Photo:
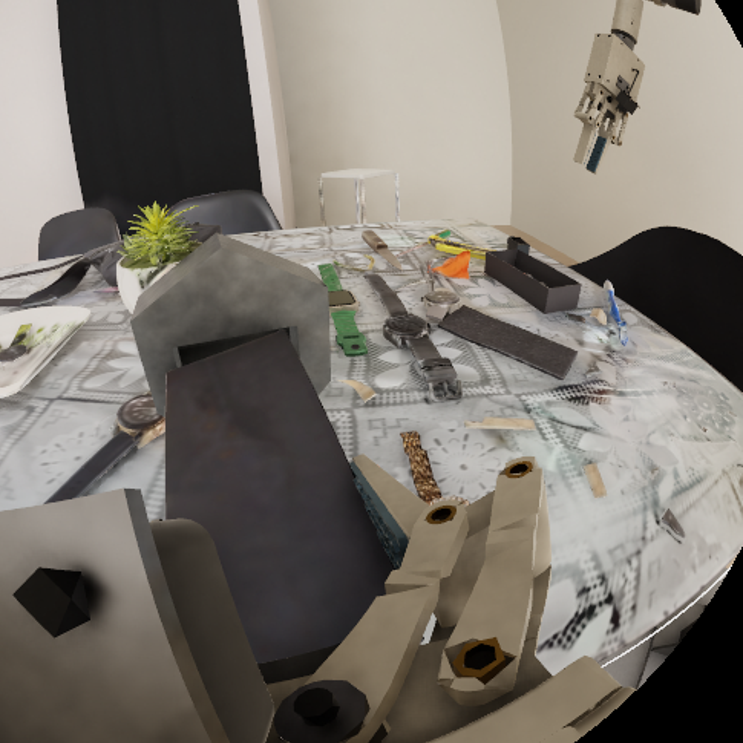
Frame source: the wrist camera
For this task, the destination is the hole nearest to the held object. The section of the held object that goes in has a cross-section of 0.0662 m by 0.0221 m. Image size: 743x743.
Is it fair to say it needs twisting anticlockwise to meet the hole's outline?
No

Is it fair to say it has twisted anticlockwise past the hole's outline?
Yes

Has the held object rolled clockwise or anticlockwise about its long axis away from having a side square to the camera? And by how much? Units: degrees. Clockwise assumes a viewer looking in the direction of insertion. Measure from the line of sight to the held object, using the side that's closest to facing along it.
12° anticlockwise

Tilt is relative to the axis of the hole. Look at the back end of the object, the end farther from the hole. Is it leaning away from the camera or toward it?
Away

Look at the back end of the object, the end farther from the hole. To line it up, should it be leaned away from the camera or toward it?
Toward it

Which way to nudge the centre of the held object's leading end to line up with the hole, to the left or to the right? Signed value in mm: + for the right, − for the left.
4.8

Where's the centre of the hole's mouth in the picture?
(238, 355)

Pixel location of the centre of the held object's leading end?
(231, 366)

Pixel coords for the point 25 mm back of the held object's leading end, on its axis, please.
(237, 397)

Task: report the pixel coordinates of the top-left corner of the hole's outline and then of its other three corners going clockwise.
(172, 347), (297, 325), (300, 362), (181, 383)

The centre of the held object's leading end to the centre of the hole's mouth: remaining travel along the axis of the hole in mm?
6.1 mm

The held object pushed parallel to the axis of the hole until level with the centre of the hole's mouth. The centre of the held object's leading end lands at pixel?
(230, 360)
